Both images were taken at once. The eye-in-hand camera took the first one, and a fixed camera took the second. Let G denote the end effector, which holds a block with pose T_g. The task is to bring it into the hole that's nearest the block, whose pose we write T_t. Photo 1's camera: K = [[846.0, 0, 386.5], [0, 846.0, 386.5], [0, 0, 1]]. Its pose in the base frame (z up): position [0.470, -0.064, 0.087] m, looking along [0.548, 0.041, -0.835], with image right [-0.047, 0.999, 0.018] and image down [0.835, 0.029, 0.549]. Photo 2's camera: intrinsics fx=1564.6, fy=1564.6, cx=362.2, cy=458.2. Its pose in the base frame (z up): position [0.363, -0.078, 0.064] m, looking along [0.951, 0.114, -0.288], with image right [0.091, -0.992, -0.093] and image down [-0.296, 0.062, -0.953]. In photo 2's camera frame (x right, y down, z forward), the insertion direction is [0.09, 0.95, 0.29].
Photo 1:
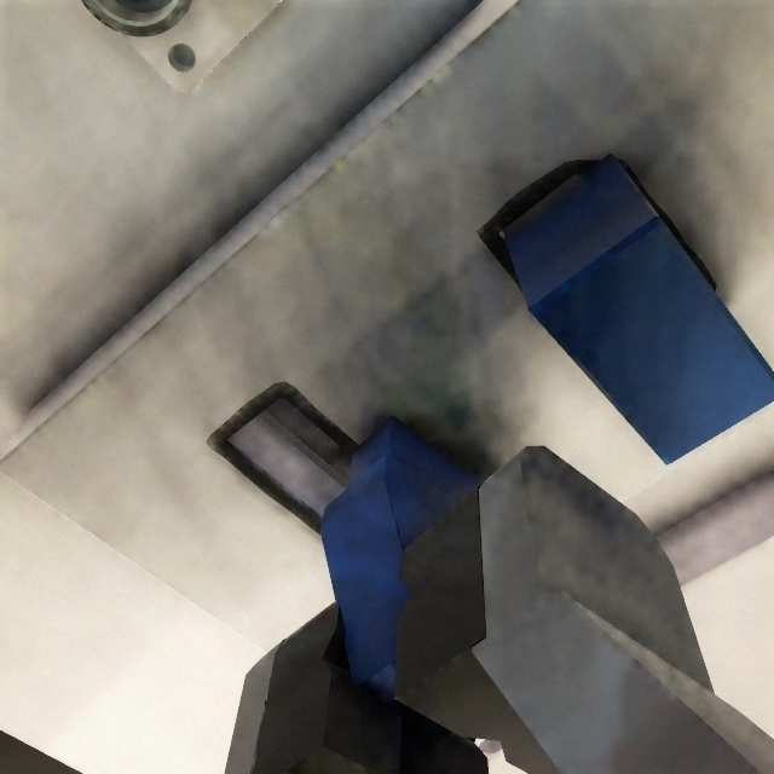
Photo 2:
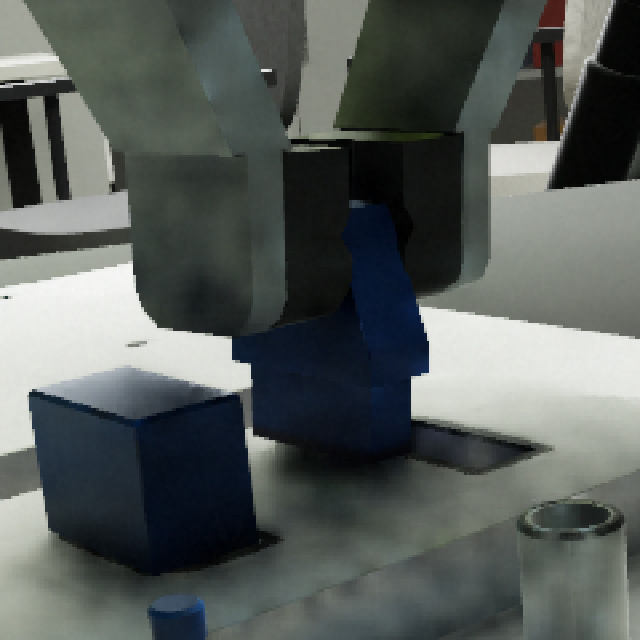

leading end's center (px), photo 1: [437, 479]
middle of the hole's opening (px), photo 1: [321, 477]
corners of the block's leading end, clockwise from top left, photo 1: [352, 451], [392, 414], [520, 506], [478, 538]
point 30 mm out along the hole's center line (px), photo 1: [303, 721]
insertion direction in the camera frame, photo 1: [-0.02, -0.55, 0.84]
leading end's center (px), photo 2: [330, 443]
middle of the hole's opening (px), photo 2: [443, 442]
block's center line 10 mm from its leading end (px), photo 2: [328, 355]
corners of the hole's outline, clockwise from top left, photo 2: [354, 437], [413, 419], [538, 448], [477, 469]
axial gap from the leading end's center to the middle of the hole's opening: 1 mm
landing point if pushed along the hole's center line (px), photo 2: [331, 452]
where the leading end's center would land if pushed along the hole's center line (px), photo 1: [437, 473]
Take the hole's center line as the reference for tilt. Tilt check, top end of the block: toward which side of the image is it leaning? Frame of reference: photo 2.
Right
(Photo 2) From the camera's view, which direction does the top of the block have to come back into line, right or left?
Left
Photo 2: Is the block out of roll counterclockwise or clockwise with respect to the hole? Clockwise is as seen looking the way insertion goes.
counterclockwise
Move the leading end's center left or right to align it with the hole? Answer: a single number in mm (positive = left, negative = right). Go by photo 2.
-13
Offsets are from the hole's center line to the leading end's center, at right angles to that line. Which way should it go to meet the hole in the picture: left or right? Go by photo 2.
Right
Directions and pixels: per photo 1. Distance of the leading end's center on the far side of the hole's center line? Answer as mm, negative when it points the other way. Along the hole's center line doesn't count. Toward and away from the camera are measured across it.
0
